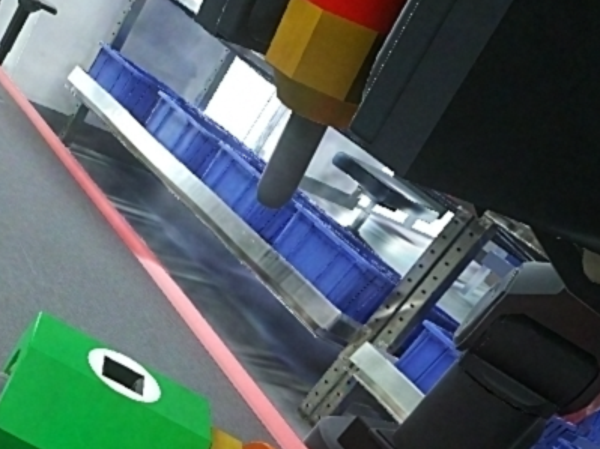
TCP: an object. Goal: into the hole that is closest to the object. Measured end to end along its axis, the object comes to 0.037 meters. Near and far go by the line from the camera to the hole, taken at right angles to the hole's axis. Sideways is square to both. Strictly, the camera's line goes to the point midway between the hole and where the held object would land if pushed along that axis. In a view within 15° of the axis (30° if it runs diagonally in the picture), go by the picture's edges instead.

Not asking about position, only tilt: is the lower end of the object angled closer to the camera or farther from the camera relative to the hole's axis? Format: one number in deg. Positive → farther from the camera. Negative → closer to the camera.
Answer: +7
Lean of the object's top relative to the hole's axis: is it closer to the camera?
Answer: Yes
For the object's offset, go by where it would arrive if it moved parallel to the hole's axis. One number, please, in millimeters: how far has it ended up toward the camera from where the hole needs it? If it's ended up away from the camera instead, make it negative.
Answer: +1.4 mm
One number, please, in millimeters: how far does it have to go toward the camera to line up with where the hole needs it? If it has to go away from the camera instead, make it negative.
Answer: -1.4 mm
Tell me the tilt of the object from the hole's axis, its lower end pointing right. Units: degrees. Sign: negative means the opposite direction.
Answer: +8
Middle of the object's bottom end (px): (268, 204)
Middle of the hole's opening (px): (124, 374)
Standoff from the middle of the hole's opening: 33.7 mm
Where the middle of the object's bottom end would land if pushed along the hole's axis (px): (141, 390)
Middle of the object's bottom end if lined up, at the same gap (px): (246, 188)
